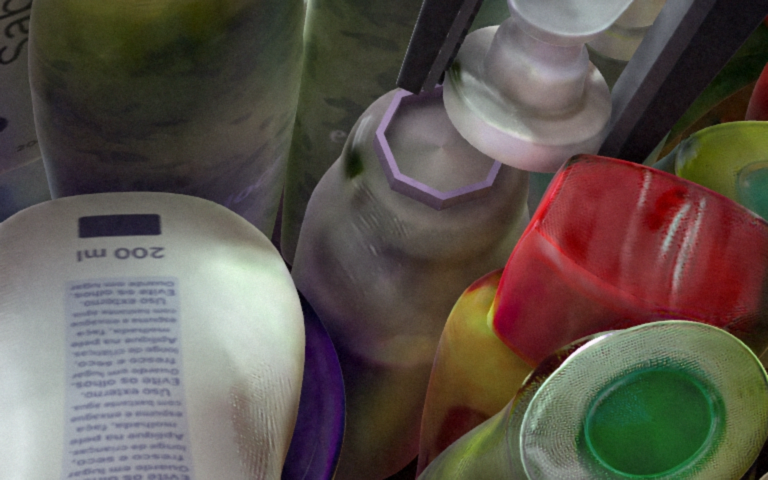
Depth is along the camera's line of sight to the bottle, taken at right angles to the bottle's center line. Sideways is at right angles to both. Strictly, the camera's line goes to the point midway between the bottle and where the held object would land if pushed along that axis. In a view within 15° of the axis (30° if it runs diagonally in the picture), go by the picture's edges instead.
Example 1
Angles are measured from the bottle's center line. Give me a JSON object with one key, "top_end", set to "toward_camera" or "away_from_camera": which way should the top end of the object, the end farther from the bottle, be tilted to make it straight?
{"top_end": "toward_camera"}

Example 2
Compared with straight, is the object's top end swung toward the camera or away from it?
The top end is swung away from the camera.

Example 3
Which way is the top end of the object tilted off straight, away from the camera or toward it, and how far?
Away from the camera, 20 degrees

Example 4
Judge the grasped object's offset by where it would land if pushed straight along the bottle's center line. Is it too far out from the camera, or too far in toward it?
Too far in toward the camera, 2.1 mm.

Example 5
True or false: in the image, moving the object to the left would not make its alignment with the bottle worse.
True

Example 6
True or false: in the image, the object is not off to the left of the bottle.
True
